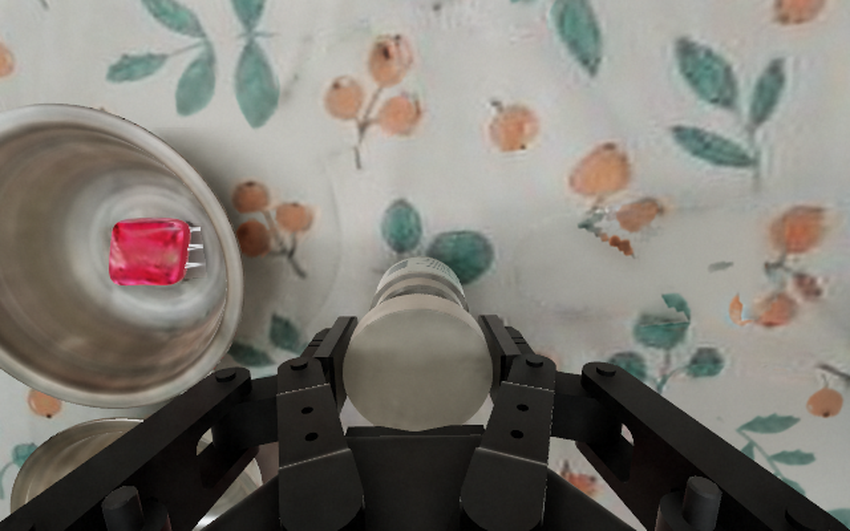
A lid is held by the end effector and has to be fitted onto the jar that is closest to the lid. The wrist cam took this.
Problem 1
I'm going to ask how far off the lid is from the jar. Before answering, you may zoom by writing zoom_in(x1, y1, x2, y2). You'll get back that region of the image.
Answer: zoom_in(320, 210, 540, 430)
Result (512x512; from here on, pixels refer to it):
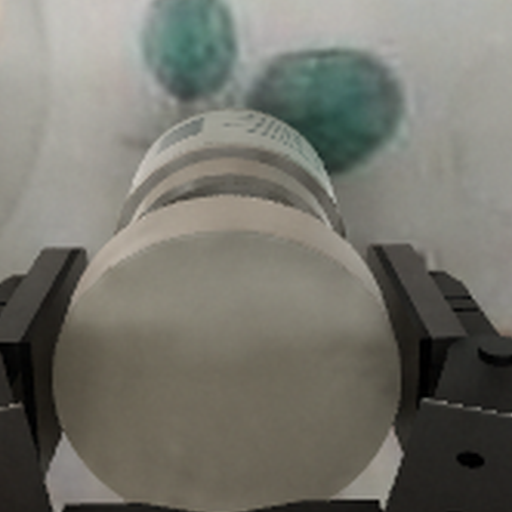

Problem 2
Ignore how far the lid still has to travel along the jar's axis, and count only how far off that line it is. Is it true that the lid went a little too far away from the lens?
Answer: No

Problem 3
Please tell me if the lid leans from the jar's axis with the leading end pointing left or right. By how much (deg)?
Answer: left, 0.3 degrees

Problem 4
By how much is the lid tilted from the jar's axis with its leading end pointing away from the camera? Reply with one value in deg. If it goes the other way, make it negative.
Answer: -4.6

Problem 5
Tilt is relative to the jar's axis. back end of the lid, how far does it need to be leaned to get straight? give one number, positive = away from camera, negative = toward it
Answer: -4.6°

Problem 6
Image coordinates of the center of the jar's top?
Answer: (229, 281)

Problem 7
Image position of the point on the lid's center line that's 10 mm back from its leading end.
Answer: (227, 380)

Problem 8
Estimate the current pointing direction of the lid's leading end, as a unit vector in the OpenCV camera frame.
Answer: [-0.01, -0.31, 0.95]

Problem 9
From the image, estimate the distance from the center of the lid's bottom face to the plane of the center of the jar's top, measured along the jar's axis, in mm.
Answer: 28 mm

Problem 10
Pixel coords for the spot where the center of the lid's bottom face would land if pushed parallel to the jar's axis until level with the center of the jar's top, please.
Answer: (230, 273)

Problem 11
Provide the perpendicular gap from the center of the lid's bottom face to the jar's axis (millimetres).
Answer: 2 mm
